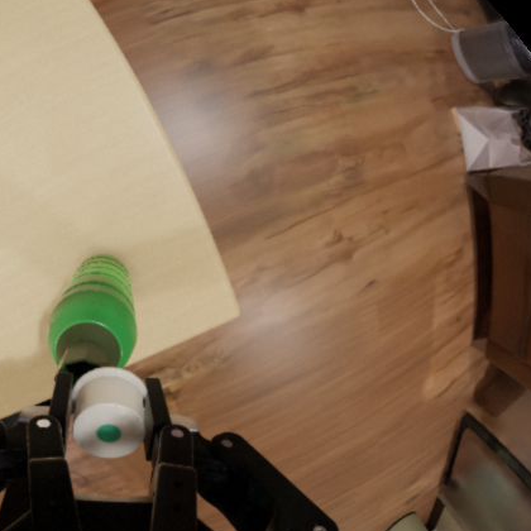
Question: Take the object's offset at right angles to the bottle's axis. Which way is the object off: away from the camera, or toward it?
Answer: toward

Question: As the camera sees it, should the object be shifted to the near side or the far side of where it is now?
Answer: the far side

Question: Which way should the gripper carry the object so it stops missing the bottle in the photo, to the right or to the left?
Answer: It should carry it to the left.

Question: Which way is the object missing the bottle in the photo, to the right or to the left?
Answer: It's missing it to the right.
